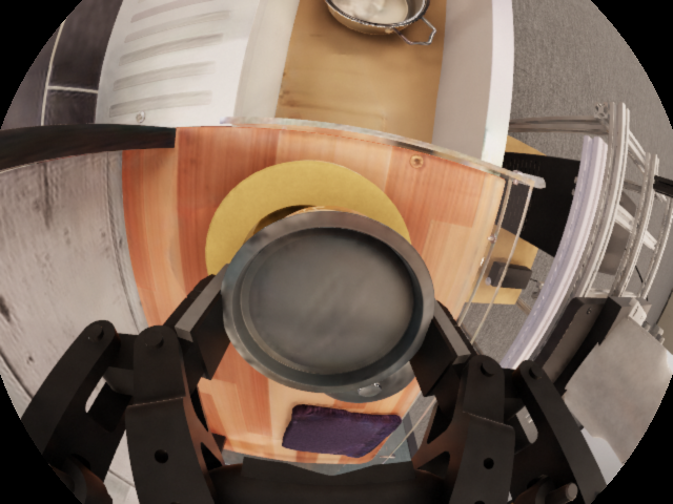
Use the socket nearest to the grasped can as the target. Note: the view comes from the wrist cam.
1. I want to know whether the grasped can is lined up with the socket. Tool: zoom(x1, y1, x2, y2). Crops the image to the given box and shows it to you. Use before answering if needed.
zoom(150, 150, 470, 470)
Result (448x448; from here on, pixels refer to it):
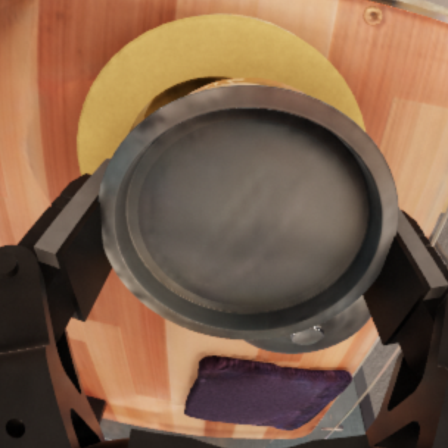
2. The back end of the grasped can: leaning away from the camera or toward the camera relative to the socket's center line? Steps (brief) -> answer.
Leading end at (247, 181)
30 mm back along its center line: (247, 241)
If it were straight, that would be at (246, 247)
The difference has a component of 6.0 px toward the camera
At about 3.54 px/mm, that's 6.0 / 3.54 = 1.7 mm
Its back end leans asin(1.7 / 30) = 3° that way, so its leading end points away from the camera
=> Toward
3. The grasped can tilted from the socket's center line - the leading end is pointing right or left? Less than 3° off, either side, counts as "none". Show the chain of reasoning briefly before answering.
Leading end at (247, 181)
30 mm back along its center line: (247, 241)
If it were straight, that would be at (246, 247)
The difference has a component of 0.1 px right
At about 4.63 px/mm, that's 0.1 / 4.63 = 0.0 mm
Its back end leans asin(0.0 / 30) = 0° that way
=> none
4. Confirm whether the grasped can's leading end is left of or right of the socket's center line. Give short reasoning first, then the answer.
Leading end at (247, 181), socket at (217, 173)
Gap along the axis ≈ 14.8 mm
Pushed straight in, it lands at (247, 160)
Its miss has a component of 28.6 px right
Scale that way ≈ 3.0 px/mm
Offset = 28.6 / 3.0 = 9.5 mm
=> Right
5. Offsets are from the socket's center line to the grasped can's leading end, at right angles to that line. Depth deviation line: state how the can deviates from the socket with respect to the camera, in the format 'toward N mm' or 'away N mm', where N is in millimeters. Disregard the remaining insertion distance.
toward 5.9 mm
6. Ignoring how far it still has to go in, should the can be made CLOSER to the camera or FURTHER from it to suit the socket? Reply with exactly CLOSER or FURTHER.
FURTHER
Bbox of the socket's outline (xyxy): [124, 76, 314, 248]
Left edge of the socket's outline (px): (124, 162)
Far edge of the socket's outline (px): (212, 247)
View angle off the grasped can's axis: 25°
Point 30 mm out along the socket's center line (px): (208, 225)
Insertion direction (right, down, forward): [-0.03, -0.38, 0.93]
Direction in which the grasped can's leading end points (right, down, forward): [-0.04, -0.32, 0.95]
